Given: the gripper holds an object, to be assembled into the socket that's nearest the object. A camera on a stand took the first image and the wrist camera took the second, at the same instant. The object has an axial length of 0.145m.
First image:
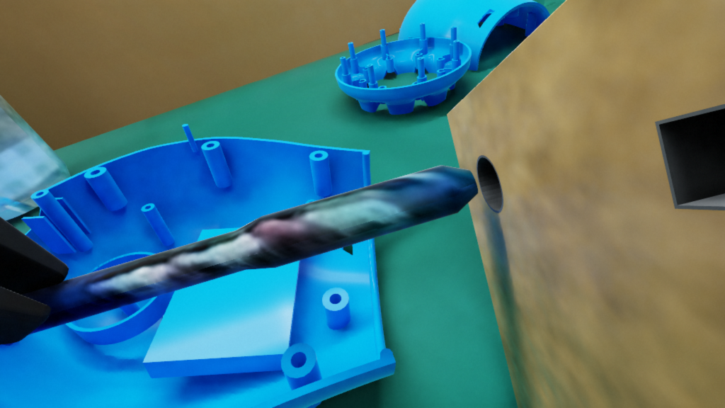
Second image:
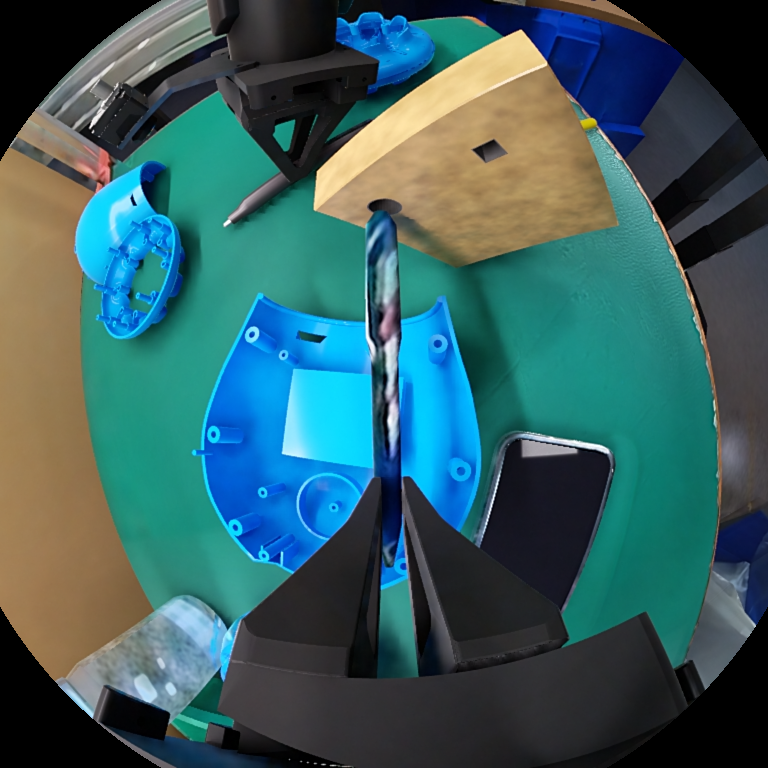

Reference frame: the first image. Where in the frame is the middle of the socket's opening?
(489, 183)
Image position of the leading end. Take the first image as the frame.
(473, 181)
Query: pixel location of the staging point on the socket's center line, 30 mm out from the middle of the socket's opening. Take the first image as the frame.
(364, 215)
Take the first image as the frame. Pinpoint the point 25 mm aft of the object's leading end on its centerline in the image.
(371, 211)
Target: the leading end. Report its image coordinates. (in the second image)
(381, 213)
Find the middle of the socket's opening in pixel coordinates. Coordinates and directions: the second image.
(384, 207)
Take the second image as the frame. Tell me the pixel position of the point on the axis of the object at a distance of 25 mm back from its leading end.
(382, 270)
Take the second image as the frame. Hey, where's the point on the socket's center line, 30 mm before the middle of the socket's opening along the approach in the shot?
(386, 273)
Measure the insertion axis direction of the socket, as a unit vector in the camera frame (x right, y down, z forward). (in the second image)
[-0.03, -1.00, 0.03]
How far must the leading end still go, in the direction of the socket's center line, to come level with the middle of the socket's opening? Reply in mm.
3.2 mm
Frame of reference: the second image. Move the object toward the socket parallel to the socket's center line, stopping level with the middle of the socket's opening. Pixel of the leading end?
(380, 206)
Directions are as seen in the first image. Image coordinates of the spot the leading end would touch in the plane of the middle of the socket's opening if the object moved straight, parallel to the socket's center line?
(486, 178)
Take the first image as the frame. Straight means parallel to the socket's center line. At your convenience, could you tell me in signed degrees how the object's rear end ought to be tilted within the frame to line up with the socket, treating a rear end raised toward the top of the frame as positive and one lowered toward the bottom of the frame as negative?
+2°
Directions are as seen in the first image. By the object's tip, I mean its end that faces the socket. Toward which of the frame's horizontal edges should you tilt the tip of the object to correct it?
Toward the bottom edge
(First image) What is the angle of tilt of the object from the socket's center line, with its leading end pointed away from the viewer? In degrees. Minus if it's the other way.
-3
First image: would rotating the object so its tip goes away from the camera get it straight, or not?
yes
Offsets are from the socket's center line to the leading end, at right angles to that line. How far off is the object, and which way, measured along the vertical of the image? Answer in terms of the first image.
1.4 mm toward the top
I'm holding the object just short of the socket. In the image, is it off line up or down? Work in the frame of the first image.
up
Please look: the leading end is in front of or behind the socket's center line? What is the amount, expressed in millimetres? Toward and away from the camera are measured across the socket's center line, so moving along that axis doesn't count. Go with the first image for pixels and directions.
0.7 mm behind
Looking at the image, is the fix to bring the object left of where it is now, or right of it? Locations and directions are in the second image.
The fix is to bring it right.
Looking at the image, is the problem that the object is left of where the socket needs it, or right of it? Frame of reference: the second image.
It's left of it.
